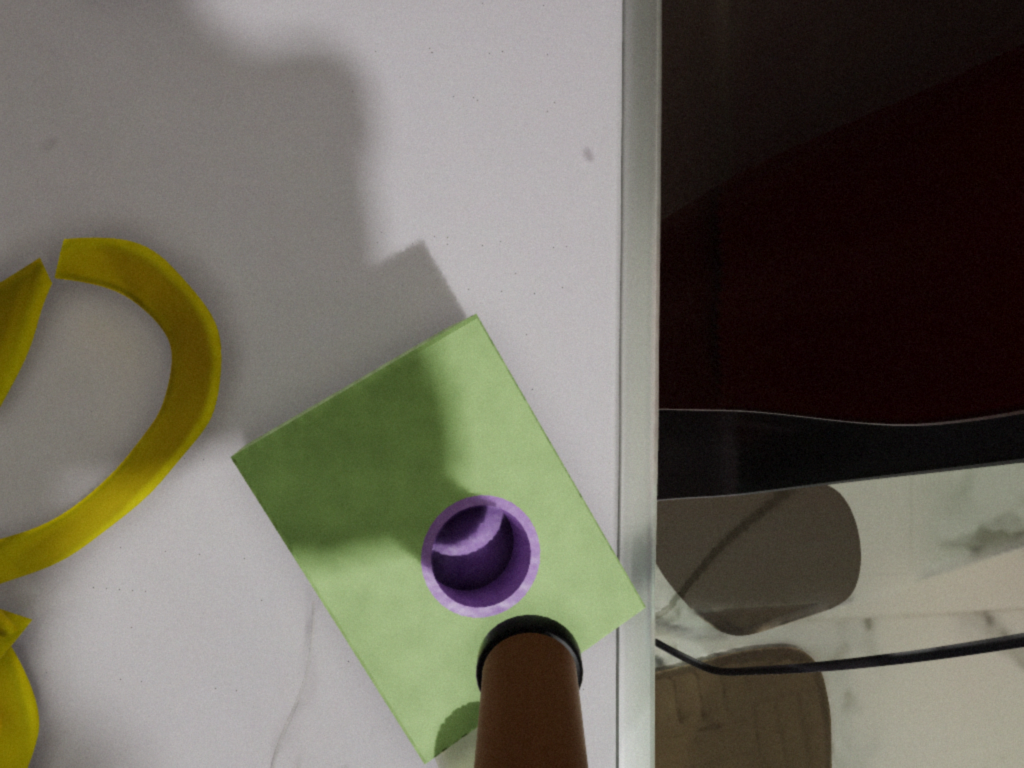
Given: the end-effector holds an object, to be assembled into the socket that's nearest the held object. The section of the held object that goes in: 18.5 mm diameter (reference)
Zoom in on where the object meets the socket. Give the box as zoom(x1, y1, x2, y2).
zoom(390, 408, 750, 768)
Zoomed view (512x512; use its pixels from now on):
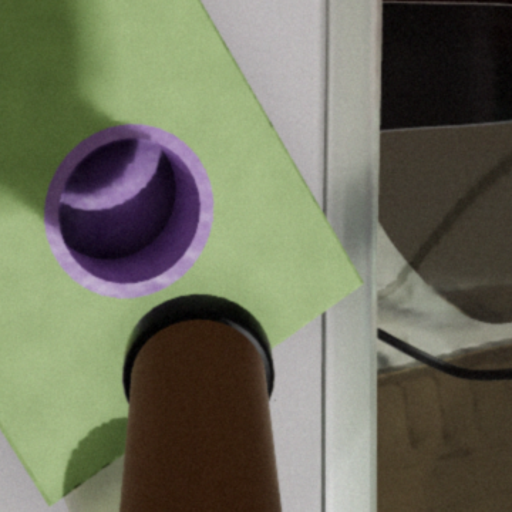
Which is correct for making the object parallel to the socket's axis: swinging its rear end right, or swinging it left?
Right
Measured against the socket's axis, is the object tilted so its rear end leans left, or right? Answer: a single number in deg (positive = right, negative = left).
-13
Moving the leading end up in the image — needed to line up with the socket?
Yes
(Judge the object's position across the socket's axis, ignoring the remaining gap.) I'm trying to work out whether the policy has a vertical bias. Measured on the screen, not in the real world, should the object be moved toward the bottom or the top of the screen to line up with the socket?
Top
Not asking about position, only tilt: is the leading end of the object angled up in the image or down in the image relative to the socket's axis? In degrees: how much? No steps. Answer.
14° up
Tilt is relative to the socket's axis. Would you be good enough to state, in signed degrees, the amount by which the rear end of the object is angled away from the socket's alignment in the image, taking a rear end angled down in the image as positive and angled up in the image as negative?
+14°
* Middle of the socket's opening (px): x=130, y=211
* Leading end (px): x=197, y=359
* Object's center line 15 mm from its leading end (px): x=201, y=433
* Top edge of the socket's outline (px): x=130, y=138
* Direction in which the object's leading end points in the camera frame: [0.00, -0.23, 0.97]
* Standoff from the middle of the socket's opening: 26.8 mm
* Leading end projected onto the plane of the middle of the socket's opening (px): x=150, y=300
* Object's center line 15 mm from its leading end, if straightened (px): x=232, y=401
